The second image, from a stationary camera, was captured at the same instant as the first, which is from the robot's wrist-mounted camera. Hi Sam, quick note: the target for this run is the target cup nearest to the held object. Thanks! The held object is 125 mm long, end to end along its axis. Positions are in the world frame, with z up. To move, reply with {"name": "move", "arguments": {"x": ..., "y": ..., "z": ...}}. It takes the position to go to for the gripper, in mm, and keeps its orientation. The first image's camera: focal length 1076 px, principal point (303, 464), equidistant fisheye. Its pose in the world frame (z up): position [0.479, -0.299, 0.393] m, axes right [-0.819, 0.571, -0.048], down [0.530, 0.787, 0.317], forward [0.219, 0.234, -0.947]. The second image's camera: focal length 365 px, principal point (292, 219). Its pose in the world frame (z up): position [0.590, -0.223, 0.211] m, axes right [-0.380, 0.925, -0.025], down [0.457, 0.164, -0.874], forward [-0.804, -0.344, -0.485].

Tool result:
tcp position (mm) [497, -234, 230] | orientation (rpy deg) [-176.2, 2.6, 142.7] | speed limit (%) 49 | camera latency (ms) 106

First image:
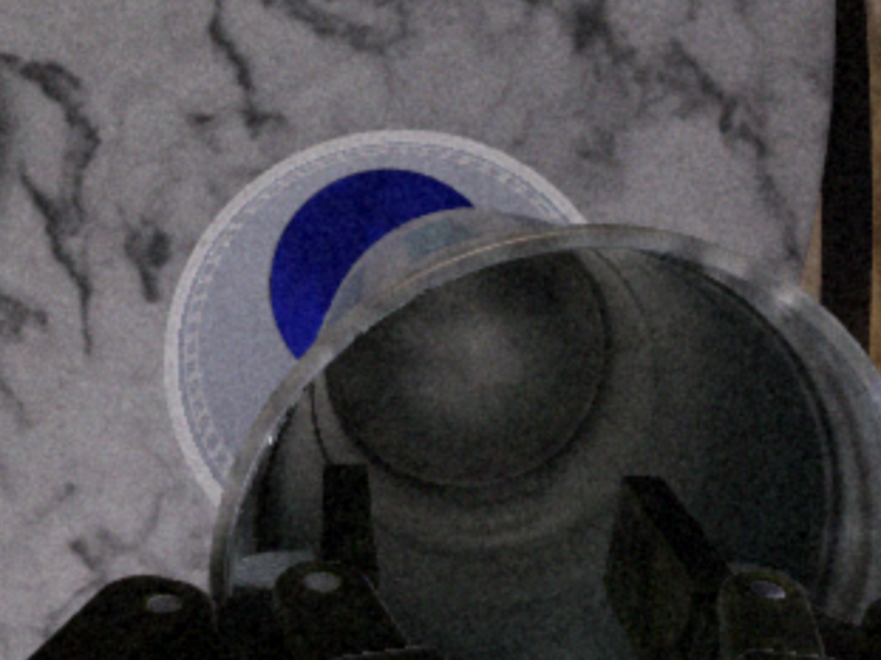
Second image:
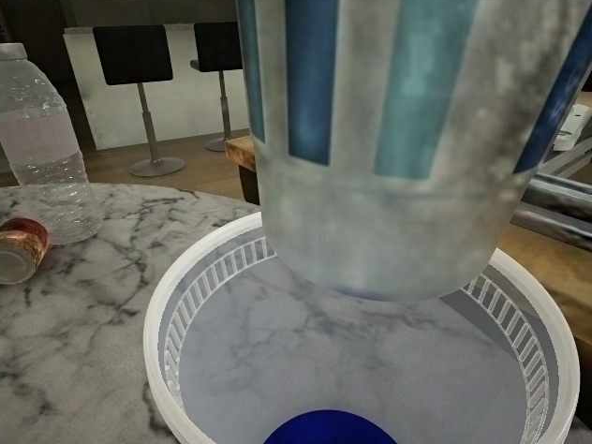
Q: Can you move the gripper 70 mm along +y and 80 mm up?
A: {"name": "move", "arguments": {"x": 497, "y": -164, "z": 310}}
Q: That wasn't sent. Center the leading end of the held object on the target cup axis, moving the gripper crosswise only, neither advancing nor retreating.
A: {"name": "move", "arguments": {"x": 514, "y": -236, "z": 230}}
